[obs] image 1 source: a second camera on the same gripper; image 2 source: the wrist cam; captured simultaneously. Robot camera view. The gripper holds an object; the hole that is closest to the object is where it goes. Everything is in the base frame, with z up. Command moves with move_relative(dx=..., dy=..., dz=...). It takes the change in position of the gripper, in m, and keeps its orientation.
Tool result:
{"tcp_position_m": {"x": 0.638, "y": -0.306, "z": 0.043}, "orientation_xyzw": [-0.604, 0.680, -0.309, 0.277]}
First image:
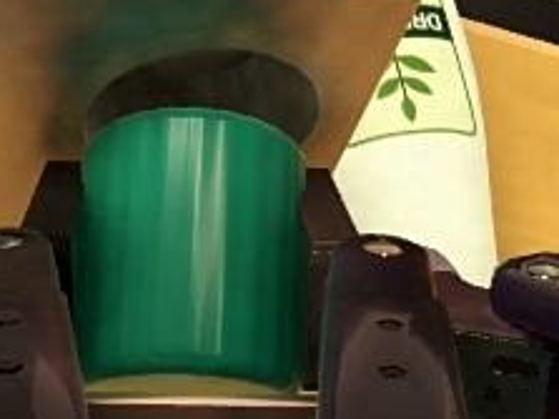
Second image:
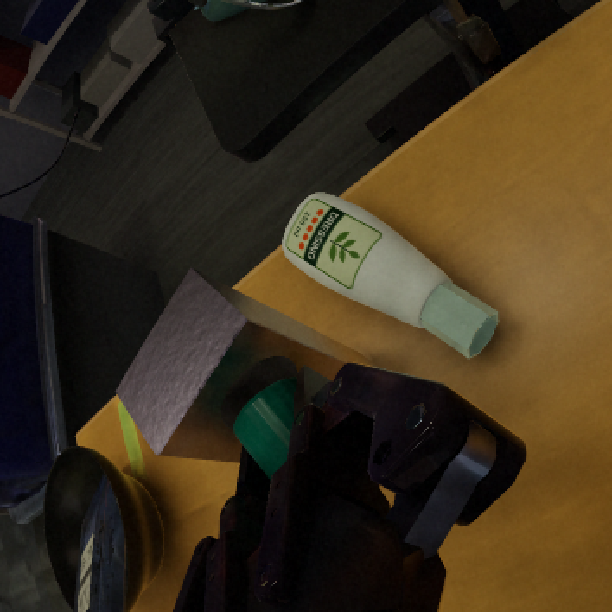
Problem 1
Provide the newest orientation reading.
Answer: [-0.604, 0.680, -0.309, 0.277]
